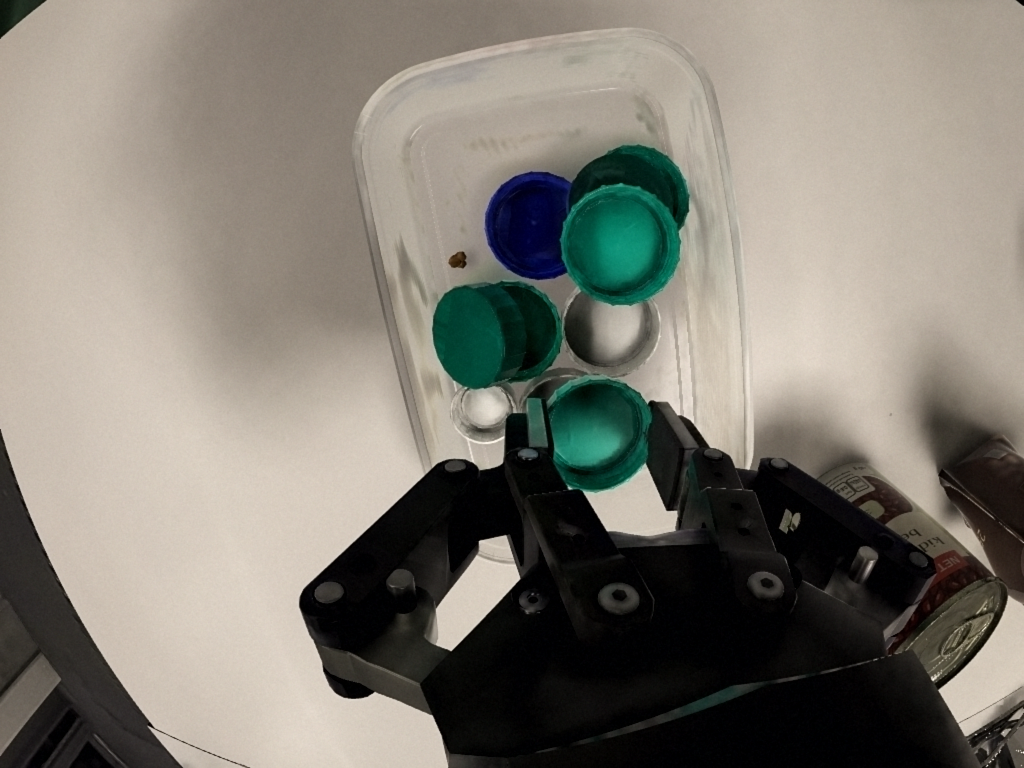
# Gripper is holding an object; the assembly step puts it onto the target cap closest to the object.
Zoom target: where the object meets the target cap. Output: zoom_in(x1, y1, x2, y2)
zoom_in(460, 300, 680, 520)
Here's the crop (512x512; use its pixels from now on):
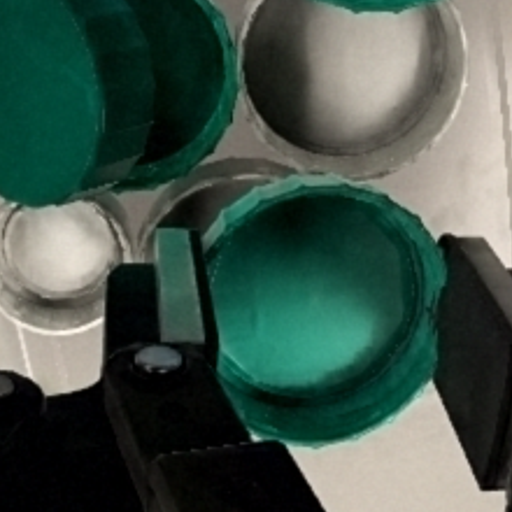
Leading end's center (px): (308, 296)
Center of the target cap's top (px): (244, 281)
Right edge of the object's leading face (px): (430, 267)
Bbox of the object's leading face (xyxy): [181, 171, 430, 412]
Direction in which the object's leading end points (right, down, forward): [0.00, -0.23, 0.97]
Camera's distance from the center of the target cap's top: 19.4 cm
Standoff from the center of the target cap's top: 21 mm
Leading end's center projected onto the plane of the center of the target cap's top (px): (295, 250)
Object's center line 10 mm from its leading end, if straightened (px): (315, 322)
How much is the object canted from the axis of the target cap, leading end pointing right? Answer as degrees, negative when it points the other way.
-4
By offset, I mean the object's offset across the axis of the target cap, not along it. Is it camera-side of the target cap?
Yes.
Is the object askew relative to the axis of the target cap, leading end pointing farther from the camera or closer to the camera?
Farther
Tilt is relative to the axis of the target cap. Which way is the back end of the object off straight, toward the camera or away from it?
Toward the camera, by 4°.
